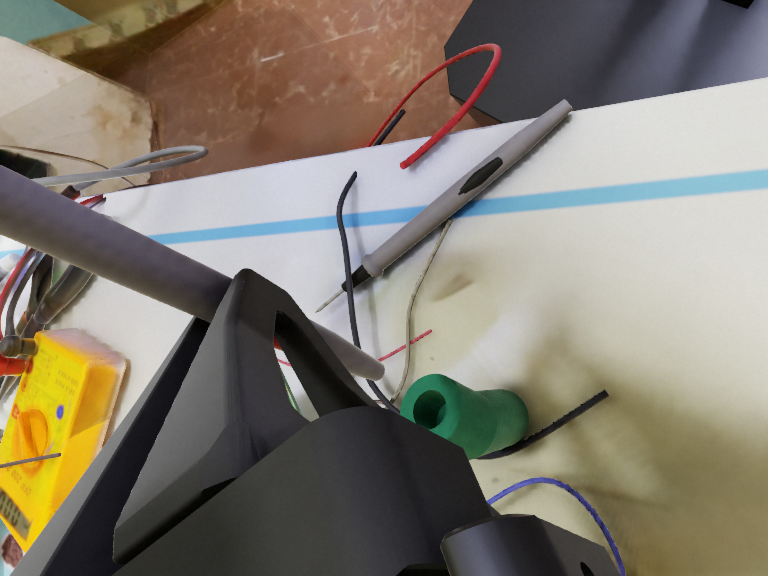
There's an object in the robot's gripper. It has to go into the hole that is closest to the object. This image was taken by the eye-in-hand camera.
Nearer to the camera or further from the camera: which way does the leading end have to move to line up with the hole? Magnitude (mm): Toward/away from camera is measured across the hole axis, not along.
Further, 2.4 mm
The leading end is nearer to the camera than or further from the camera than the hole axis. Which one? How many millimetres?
Nearer, 2.4 mm
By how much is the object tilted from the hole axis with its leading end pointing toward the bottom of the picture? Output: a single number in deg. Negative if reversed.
0
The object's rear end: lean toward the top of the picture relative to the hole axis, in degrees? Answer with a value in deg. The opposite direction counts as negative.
0
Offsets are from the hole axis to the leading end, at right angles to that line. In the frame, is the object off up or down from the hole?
up
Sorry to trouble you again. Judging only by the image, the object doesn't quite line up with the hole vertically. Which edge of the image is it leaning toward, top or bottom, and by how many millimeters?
Top, 4.3 mm
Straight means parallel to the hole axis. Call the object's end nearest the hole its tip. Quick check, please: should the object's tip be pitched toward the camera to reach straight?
Yes
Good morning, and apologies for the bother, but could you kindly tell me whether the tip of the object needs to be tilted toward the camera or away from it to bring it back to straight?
Toward
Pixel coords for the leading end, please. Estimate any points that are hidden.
(377, 371)
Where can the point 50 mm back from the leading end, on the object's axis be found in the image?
(259, 318)
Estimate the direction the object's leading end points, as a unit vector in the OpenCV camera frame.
[0.56, 0.37, 0.74]
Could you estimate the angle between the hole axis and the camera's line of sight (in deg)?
37 deg
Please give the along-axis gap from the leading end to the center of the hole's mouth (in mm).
35.1 mm
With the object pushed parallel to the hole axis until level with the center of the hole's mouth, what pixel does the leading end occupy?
(439, 400)
